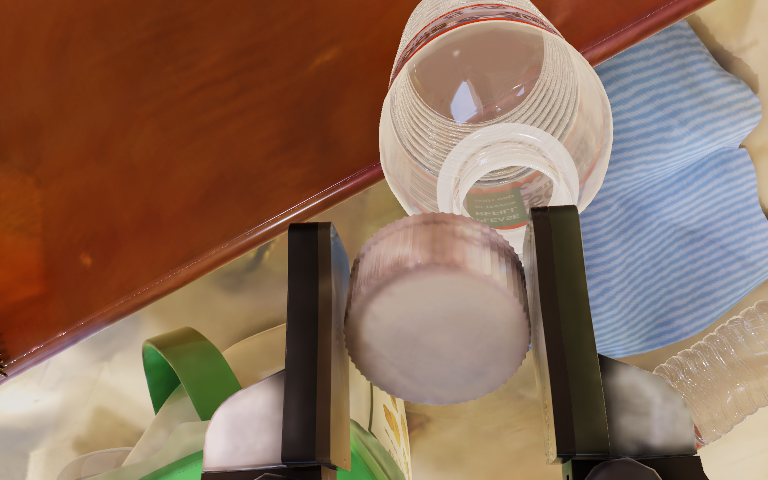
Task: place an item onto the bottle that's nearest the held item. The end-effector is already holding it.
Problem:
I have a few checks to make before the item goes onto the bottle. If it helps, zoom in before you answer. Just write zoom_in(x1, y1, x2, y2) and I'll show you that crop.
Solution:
zoom_in(170, 0, 640, 470)
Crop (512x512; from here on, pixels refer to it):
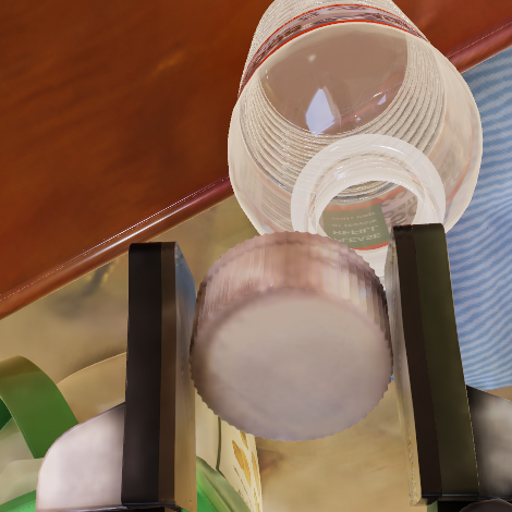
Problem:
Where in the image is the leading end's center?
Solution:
(290, 311)
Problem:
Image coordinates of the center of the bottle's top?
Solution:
(373, 234)
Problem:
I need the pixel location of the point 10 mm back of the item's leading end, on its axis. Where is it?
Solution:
(290, 349)
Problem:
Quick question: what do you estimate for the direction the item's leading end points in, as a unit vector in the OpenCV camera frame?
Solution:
[0.06, -0.53, 0.85]
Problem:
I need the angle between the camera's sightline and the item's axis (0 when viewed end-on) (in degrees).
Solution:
35 degrees
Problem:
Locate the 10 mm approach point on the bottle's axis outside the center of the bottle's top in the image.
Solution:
(379, 254)
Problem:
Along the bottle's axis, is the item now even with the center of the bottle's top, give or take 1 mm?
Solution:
No
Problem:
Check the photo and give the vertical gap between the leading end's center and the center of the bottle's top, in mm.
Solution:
31.1 mm
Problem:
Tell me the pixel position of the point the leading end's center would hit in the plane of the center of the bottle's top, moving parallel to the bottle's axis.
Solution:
(290, 238)
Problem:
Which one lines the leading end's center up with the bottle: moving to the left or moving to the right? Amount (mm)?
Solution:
Right, 16.1 mm
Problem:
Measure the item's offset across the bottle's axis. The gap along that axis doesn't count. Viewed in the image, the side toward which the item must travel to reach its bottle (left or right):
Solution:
Right
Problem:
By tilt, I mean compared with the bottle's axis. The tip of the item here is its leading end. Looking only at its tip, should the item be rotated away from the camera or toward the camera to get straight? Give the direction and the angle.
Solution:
Away from the camera, 8°
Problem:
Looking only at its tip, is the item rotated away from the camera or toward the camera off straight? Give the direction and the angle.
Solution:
Toward the camera, 8°
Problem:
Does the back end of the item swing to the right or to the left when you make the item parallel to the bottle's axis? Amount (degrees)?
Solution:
Right, 2 degrees
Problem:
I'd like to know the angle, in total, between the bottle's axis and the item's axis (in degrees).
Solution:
8 degrees
